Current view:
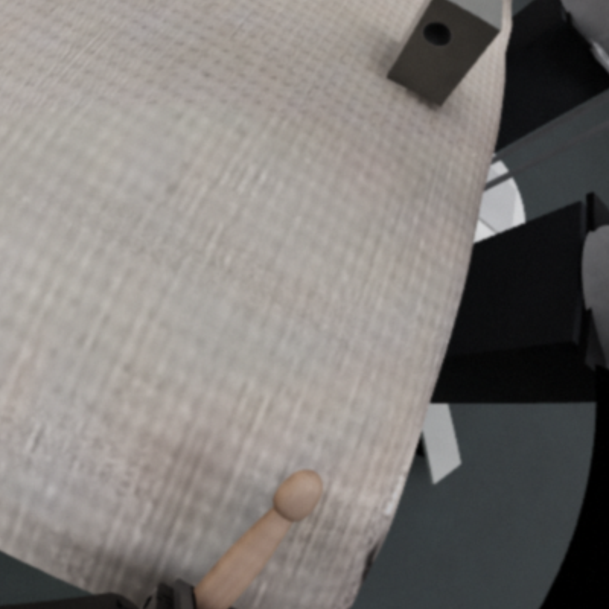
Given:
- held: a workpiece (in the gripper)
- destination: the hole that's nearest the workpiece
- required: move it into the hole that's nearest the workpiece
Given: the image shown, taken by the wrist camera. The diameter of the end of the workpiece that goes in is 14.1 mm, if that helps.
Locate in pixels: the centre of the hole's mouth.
x=437, y=34
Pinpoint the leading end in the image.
x=316, y=473
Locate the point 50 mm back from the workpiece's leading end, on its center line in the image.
x=230, y=576
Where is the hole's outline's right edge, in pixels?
x=451, y=38
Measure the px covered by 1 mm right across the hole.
1.8
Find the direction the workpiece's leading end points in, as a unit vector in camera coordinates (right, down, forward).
[0.59, -0.80, -0.01]
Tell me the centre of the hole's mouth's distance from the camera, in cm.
27.5 cm
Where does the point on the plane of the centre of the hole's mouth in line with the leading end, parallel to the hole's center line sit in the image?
x=447, y=46
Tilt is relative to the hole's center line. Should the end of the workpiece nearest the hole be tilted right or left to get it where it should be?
left
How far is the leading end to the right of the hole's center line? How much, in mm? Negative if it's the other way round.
7.2
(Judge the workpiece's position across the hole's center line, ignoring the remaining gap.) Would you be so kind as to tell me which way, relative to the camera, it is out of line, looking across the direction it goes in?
Away from the camera
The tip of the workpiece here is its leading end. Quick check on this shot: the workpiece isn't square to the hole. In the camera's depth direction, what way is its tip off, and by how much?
Toward the camera, 11°
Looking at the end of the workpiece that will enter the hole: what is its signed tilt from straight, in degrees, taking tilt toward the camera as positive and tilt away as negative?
11°
